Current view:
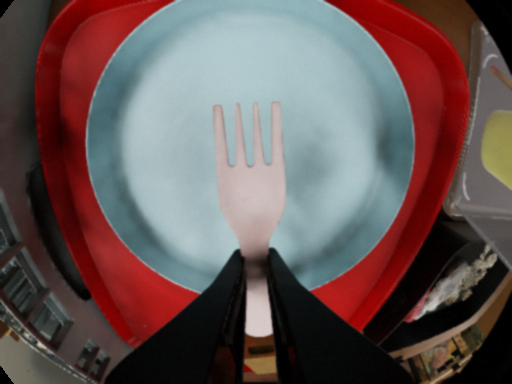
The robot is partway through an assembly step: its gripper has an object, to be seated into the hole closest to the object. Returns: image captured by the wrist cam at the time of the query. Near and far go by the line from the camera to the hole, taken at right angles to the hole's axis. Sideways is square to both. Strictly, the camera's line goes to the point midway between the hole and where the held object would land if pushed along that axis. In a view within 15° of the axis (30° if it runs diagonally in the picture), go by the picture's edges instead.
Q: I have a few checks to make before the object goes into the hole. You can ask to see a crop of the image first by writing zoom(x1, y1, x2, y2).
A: zoom(210, 260, 330, 380)
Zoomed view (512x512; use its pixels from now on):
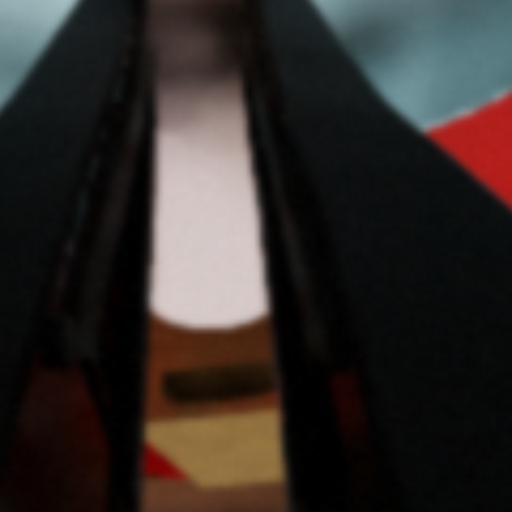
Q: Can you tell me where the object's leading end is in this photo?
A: (214, 321)
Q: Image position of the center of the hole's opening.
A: (221, 383)
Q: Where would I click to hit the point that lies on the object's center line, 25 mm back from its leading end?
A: (210, 265)
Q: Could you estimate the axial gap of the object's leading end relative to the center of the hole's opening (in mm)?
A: 23.1
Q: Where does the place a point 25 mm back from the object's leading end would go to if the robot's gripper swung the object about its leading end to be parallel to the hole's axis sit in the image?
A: (171, 259)
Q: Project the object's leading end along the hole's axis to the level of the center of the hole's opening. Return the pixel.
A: (246, 365)
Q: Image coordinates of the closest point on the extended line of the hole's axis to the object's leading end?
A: (186, 340)
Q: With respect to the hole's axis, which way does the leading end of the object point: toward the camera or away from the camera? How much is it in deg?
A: 11° away
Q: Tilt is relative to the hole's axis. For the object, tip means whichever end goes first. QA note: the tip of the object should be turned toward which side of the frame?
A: Right
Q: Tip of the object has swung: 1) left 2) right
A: 1
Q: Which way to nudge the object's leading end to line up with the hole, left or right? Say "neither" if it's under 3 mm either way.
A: left
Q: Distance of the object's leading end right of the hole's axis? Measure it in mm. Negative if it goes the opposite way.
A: +6.2
